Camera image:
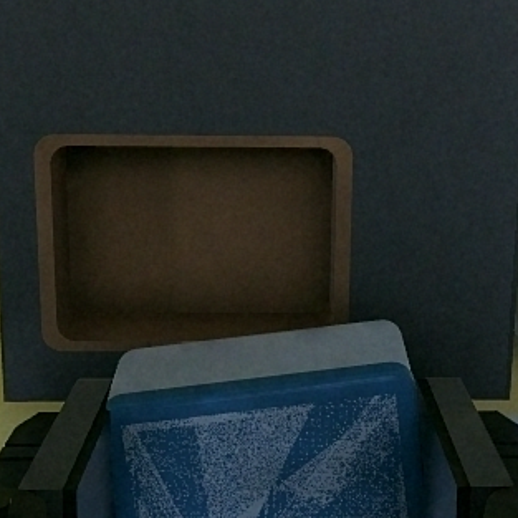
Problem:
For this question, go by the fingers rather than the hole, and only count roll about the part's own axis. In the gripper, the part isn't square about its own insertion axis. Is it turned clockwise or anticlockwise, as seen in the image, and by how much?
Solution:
anticlockwise, 7°
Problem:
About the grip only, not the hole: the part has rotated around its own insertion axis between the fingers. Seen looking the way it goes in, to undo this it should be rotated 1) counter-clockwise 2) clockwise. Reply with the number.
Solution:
2
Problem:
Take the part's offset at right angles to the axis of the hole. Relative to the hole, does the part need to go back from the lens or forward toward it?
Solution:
Forward toward the lens, 25 mm.
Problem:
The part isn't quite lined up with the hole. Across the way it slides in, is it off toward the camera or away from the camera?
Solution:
away
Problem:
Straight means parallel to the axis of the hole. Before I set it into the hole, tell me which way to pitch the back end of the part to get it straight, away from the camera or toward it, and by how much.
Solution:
Toward the camera by 2°
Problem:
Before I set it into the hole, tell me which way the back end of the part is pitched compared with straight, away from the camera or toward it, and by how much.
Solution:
Away from the camera by 2°
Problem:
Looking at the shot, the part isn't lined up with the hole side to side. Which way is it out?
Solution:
Right
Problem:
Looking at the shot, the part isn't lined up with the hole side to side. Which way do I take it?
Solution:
Left
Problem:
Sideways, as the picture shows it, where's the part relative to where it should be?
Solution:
Too far right
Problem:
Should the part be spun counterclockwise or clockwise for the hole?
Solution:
Clockwise
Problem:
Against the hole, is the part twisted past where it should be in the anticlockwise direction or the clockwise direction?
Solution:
anticlockwise
